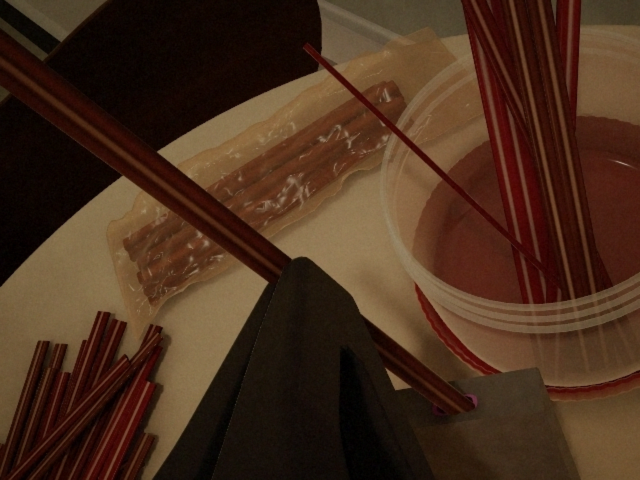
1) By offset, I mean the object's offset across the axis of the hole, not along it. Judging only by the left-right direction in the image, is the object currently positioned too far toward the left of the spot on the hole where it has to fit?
No

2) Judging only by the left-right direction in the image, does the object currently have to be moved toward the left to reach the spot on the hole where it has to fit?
Yes

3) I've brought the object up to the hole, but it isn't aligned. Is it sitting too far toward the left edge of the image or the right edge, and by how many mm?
The right edge, 0.9 mm

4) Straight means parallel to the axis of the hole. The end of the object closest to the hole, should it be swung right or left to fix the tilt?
It should be swung left.

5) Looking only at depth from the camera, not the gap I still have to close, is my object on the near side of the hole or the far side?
It's on the near side.

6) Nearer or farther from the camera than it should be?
nearer

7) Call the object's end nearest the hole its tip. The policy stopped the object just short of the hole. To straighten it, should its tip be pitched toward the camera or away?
Its tip should be pitched toward the camera.

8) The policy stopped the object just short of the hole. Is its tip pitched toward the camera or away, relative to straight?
Its tip is pitched away from the camera.
